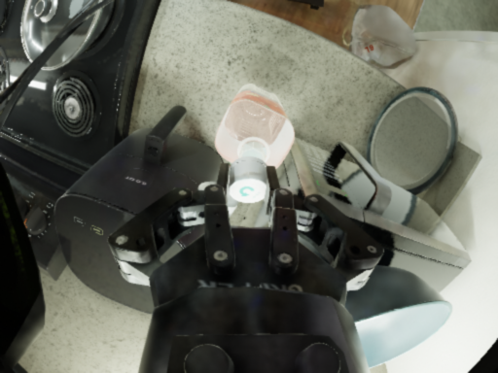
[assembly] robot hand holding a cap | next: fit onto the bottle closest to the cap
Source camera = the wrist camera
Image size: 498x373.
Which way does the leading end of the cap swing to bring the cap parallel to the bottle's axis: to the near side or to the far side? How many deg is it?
18.7 degrees to the far side
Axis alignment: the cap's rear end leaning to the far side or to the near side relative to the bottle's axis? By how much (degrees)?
18.7 degrees to the far side
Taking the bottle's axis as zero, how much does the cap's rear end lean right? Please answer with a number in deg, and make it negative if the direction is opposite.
3.0
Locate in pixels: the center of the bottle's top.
(251, 160)
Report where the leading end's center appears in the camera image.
(249, 170)
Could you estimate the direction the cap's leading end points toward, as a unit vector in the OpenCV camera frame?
[0.01, -0.76, 0.65]
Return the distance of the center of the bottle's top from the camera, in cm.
20.8 cm
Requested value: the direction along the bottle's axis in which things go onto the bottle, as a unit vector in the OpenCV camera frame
[0.04, -0.51, 0.86]
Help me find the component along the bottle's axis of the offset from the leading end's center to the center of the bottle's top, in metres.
0.025
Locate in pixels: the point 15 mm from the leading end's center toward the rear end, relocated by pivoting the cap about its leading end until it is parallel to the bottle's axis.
(248, 178)
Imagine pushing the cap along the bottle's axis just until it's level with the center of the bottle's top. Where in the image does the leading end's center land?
(250, 157)
